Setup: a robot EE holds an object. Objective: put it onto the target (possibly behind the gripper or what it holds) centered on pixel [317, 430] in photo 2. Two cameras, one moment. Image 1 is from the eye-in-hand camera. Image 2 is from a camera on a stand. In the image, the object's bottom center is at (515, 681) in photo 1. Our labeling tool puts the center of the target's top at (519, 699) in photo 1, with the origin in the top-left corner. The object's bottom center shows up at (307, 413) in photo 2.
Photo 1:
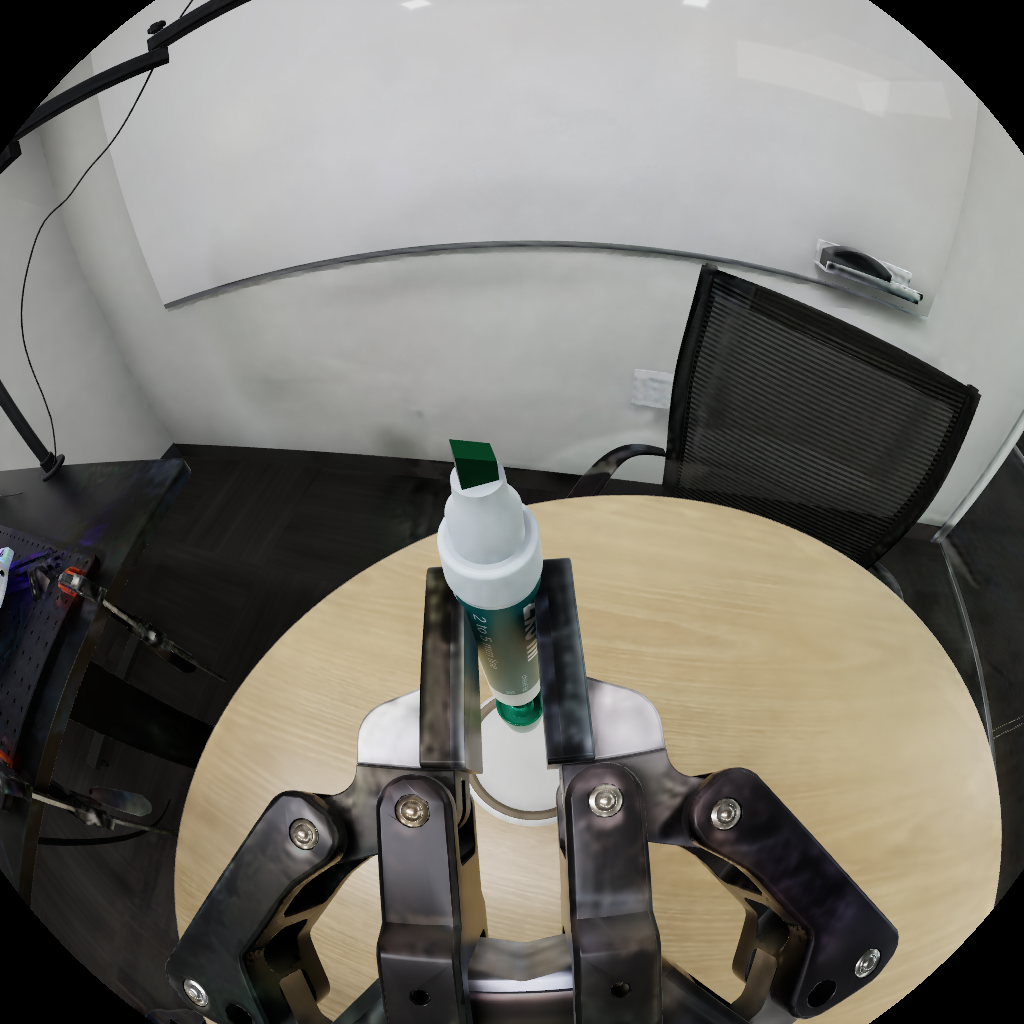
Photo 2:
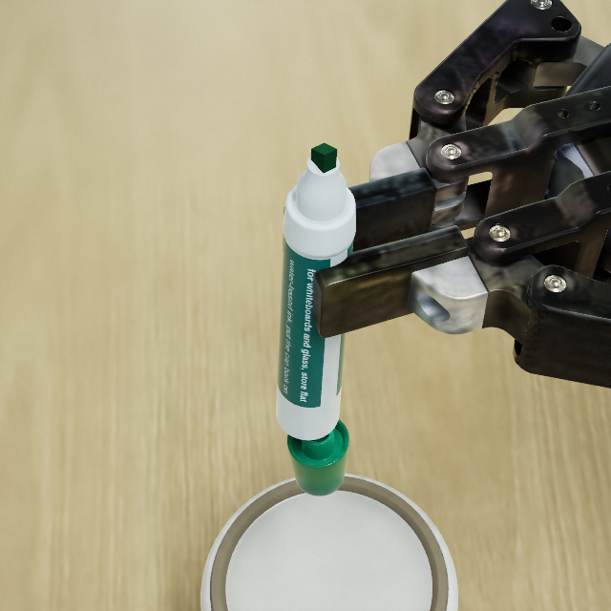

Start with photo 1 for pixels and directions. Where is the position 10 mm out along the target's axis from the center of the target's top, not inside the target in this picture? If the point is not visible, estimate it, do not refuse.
(518, 691)
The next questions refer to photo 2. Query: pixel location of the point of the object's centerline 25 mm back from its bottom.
(310, 365)
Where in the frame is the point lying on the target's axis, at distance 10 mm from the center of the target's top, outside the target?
(317, 414)
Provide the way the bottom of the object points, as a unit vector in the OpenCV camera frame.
[-0.03, 0.59, 0.81]
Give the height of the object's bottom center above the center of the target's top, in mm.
13.2 mm
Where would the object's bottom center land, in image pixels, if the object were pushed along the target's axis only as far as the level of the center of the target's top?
(308, 436)
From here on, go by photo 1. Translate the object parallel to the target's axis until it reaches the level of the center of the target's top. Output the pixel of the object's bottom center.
(517, 691)
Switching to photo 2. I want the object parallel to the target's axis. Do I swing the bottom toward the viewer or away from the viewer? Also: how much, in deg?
away, 2°
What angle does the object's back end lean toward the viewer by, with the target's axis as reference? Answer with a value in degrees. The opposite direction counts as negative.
-2
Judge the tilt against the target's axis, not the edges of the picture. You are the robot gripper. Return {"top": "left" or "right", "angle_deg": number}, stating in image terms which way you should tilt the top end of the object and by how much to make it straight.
{"top": "left", "angle_deg": 4}
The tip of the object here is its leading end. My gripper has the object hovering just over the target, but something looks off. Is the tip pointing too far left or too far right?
Too far left.
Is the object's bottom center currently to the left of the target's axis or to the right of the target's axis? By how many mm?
left, 2.8 mm
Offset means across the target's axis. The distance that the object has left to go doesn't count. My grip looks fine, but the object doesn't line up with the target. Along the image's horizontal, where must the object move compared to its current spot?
To the right of it.
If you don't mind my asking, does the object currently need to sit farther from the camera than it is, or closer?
farther
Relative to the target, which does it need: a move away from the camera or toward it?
away
